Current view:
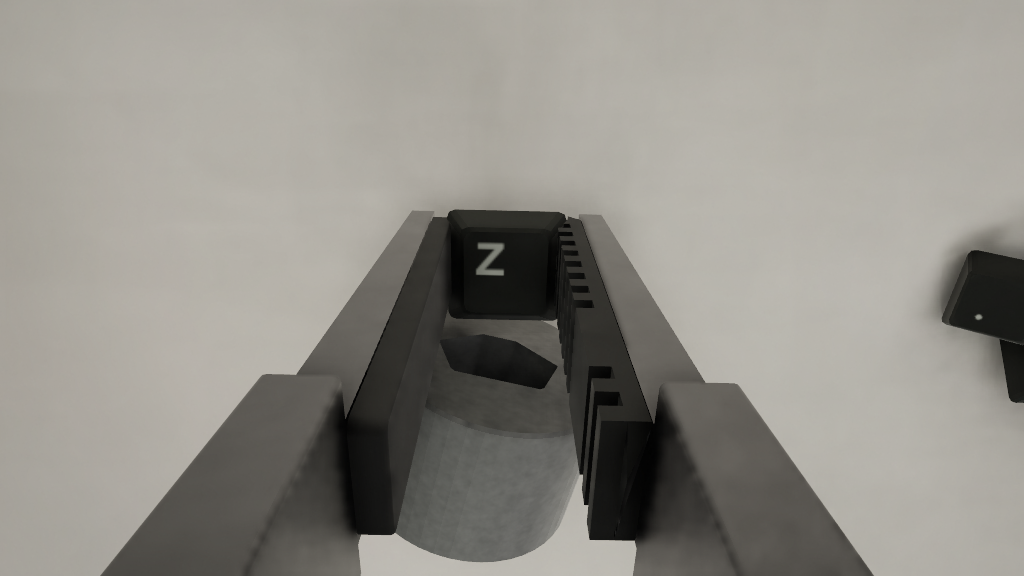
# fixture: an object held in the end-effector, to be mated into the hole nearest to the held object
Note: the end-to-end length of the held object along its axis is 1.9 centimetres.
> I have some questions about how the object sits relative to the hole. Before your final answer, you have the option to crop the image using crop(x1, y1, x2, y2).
crop(390, 150, 670, 430)
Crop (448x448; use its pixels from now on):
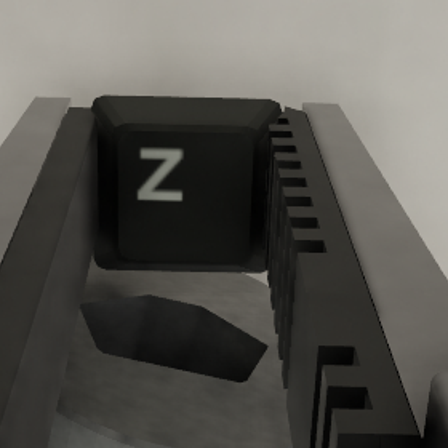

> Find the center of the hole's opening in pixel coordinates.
[174, 332]

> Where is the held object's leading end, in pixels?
[183, 277]

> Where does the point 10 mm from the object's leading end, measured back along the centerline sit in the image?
[185, 185]

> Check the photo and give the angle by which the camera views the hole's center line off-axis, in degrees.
59

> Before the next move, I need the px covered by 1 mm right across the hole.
10.3

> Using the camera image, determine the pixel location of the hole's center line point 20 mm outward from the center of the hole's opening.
[227, 144]

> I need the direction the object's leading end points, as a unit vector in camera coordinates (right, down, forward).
[-0.02, 0.92, 0.39]

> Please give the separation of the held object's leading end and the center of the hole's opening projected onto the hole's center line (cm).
0.28

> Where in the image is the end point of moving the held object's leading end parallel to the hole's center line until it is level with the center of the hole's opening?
[176, 300]

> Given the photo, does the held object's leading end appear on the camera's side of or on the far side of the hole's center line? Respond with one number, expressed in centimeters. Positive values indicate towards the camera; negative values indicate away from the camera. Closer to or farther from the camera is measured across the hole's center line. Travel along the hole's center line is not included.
-0.63

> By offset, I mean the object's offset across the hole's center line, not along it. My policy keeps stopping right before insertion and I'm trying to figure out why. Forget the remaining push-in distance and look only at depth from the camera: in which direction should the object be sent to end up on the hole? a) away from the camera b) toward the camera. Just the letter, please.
b

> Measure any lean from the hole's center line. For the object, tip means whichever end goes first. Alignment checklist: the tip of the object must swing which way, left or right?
left

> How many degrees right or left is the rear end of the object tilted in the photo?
13° left.

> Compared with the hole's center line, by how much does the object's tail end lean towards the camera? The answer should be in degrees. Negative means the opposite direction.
-1
